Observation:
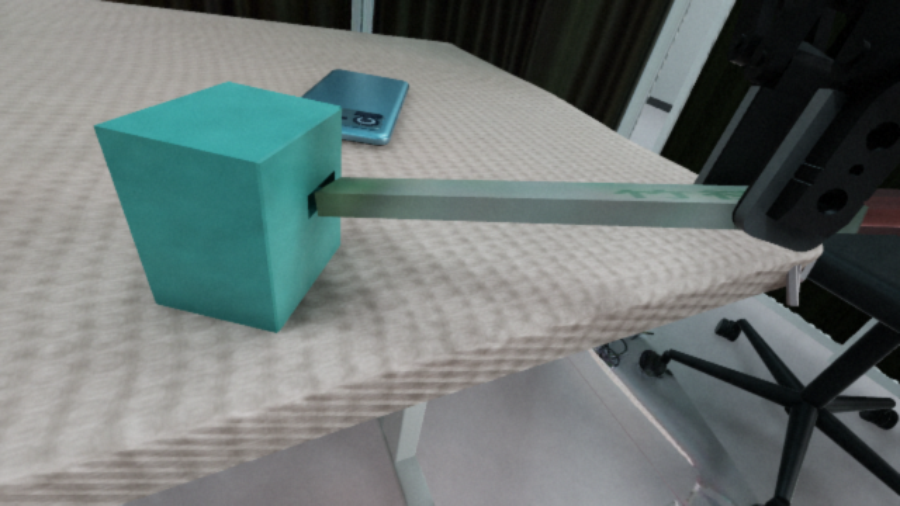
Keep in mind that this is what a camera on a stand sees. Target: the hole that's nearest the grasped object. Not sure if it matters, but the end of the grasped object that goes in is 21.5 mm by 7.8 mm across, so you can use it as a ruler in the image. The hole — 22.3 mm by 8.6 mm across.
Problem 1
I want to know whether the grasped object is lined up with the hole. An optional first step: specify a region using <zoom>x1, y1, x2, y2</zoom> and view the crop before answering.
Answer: <zoom>240, 50, 570, 380</zoom>
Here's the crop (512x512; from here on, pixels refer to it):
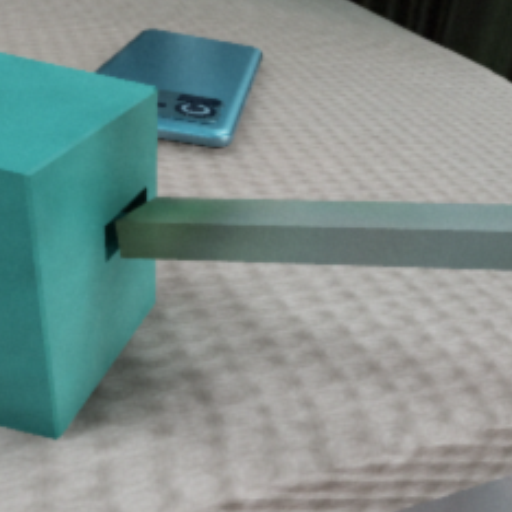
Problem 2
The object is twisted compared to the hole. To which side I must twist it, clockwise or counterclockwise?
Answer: Counterclockwise
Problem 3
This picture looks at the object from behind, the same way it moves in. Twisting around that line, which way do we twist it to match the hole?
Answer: Counterclockwise.
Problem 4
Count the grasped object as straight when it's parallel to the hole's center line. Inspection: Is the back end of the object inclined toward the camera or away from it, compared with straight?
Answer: The back end is inclined 4° toward the camera.
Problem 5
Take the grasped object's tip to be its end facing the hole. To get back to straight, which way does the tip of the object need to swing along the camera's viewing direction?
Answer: Toward the camera
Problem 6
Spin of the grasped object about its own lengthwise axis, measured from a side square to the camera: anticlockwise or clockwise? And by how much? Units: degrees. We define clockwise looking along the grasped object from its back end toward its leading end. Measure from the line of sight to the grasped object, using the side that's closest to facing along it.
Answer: 17 degrees anticlockwise
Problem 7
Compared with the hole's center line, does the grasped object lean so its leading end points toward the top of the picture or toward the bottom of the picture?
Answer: Down
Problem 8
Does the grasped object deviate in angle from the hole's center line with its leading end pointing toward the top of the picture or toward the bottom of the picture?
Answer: Down
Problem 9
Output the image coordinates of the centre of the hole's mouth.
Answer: (127, 222)
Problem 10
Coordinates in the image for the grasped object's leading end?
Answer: (138, 225)
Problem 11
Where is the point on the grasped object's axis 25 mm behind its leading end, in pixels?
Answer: (249, 228)
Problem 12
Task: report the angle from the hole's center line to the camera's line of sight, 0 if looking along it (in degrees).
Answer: 69
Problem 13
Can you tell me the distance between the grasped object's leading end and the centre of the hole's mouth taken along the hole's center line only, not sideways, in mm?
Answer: 3.0
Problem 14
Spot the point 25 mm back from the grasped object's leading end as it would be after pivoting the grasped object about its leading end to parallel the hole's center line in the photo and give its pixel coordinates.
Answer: (248, 250)
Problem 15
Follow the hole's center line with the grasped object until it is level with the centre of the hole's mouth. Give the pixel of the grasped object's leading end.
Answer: (125, 222)
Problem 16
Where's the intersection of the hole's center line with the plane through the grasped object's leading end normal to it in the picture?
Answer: (140, 225)
